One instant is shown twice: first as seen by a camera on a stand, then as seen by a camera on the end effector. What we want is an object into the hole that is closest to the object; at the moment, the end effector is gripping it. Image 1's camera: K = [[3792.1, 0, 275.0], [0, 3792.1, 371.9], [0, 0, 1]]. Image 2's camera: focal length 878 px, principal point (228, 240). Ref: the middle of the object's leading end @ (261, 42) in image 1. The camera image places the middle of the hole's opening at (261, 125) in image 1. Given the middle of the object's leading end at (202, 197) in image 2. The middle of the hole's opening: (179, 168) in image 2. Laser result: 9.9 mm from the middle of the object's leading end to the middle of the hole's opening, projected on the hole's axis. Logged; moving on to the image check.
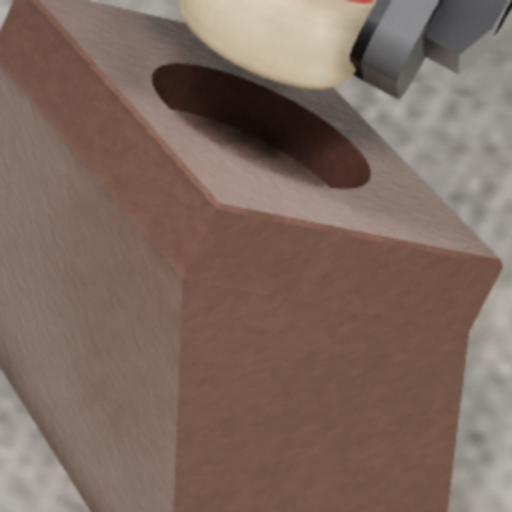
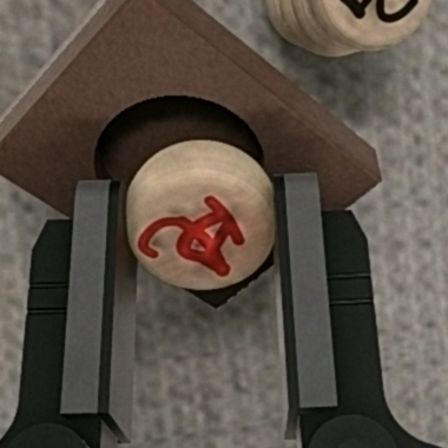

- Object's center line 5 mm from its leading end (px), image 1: (277, 8)
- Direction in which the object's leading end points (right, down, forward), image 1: [-0.39, 0.81, 0.44]
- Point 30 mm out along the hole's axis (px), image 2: (171, 287)
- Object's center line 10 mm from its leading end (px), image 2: (201, 232)
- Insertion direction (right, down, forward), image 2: [0.00, -0.67, 0.75]
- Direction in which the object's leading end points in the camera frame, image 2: [0.00, -0.60, 0.80]
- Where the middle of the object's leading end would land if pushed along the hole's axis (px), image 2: (203, 162)
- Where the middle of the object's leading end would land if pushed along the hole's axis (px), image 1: (228, 110)

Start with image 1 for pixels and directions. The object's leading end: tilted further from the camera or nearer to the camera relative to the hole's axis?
Further

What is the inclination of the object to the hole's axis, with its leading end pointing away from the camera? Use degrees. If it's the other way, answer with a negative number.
5

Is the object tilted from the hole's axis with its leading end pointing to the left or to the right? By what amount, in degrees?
1° right
